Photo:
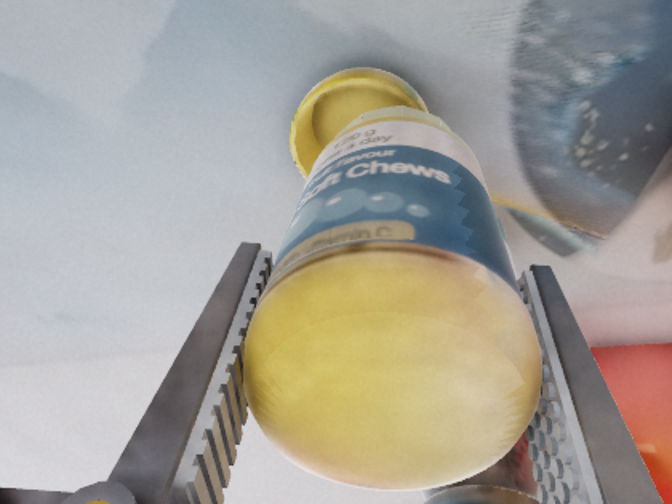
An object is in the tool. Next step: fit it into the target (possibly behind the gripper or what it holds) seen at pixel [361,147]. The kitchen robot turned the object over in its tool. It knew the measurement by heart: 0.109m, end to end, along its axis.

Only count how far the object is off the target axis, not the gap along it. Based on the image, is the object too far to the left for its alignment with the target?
No

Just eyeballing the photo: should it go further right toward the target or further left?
It should go further left.

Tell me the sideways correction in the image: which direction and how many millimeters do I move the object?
Left, 15 mm

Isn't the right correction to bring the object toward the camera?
No

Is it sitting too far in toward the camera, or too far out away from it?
Too far in toward the camera

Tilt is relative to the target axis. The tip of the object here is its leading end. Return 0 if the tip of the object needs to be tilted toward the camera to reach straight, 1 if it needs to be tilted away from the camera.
0

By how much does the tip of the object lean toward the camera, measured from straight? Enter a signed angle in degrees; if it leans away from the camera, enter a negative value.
-6°
